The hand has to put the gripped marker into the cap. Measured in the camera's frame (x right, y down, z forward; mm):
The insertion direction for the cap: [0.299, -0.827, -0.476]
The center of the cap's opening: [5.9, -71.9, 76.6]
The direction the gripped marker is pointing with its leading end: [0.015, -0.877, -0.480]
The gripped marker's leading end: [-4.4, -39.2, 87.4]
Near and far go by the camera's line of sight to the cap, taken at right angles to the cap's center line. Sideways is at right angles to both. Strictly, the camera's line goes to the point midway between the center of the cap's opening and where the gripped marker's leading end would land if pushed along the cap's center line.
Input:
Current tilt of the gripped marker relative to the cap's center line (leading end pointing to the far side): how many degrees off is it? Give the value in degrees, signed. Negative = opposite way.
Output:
+2

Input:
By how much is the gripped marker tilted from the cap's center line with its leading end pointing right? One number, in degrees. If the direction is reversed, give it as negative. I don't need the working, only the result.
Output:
-16

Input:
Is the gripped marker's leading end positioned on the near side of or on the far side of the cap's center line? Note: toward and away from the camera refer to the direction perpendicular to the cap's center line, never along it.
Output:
near side

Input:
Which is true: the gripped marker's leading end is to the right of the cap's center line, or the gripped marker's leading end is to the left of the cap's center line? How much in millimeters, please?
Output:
right, 0.1 mm
